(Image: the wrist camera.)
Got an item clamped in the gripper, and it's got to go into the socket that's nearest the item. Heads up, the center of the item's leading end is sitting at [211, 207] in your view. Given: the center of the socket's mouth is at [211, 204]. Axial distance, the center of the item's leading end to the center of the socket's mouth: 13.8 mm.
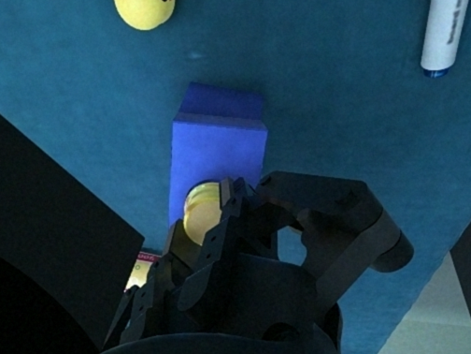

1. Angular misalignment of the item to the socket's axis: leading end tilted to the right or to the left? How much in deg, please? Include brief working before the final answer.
Leading end at [211, 207]
20 mm back along its center line: [211, 222]
If it were straight, that would be at [211, 222]
The difference has a component of 0.4 px to the left
At about 1.81 px/mm, that's 0.4 / 1.81 = 0.2 mm
Its tail end leans asin(0.2 / 20) = 1° that way, so its leading end points to the right
Answer: right, 1°

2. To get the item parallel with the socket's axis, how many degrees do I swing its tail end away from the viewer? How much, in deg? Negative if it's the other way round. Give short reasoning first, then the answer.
If it were straight, the item would be seen about 24° from end-on
It's seen about 24° from end-on
Its tail end leans 24 - 24 = 0°
Answer: 0

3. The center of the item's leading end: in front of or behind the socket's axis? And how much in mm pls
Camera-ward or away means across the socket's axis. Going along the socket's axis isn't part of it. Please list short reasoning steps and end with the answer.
Leading end at [211, 207], socket at [211, 204]
Gap along the axis ≈ 13.8 mm
Pushed straight in, it lands at [211, 199]
Its miss has a component of 5.2 px toward the viewer
Scale that way ≈ 1.43 px/mm
Offset = 5.2 / 1.43 = 3.6 mm
Answer: in front, 3.6 mm
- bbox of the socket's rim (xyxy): [185, 179, 238, 227]
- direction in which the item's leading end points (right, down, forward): [0.01, -0.45, 0.89]
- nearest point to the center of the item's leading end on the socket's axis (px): [211, 213]
